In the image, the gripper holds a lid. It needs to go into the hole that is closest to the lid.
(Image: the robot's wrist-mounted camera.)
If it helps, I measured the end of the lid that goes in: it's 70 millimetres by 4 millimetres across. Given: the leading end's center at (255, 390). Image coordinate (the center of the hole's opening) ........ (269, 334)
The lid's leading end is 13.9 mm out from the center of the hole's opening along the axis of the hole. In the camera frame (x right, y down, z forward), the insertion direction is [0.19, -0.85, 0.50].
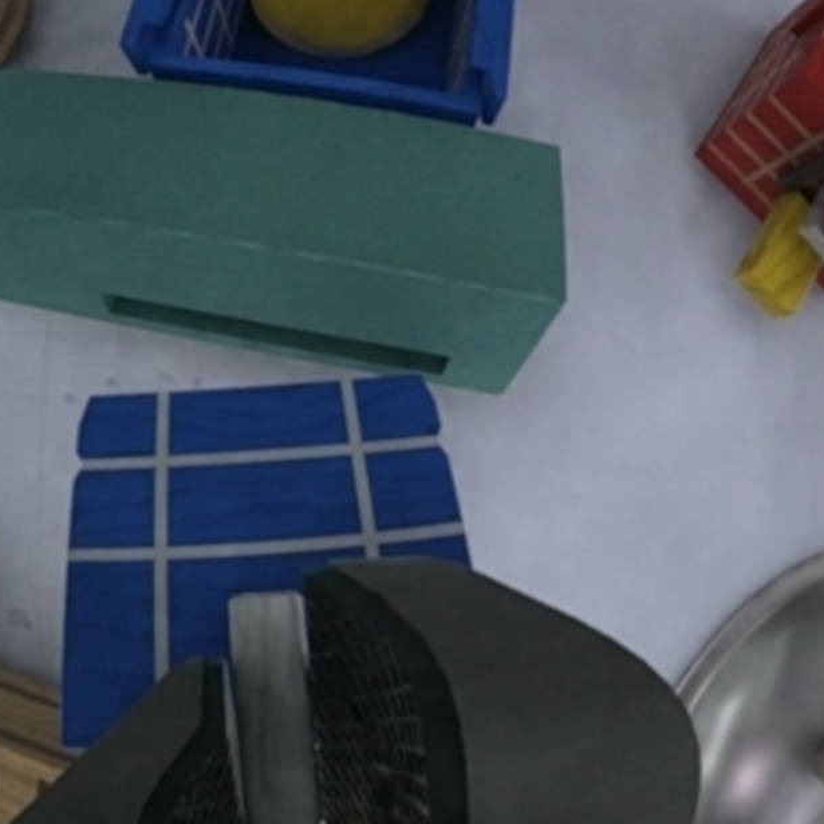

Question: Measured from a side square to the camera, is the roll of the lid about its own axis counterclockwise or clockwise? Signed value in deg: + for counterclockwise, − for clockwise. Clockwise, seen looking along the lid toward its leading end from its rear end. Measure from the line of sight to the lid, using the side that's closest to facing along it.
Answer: 1
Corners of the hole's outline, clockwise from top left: (98, 291), (451, 356), (442, 375), (108, 313)
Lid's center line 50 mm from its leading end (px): (272, 641)
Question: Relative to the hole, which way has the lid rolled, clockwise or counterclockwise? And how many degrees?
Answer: Counterclockwise, 1 deg
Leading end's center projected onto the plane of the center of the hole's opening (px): (270, 330)
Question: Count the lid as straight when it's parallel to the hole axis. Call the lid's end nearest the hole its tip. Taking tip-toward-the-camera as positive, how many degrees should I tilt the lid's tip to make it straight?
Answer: 13 degrees
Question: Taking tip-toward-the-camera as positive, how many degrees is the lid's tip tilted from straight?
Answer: -13 degrees
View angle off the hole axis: 63 deg
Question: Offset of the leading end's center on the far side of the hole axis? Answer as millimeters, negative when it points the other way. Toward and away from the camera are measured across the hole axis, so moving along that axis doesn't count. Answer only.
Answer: -2
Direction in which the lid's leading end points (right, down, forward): [-0.09, -0.76, 0.64]
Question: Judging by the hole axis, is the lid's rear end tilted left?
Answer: No
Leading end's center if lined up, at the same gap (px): (254, 394)
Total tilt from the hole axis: 19 deg
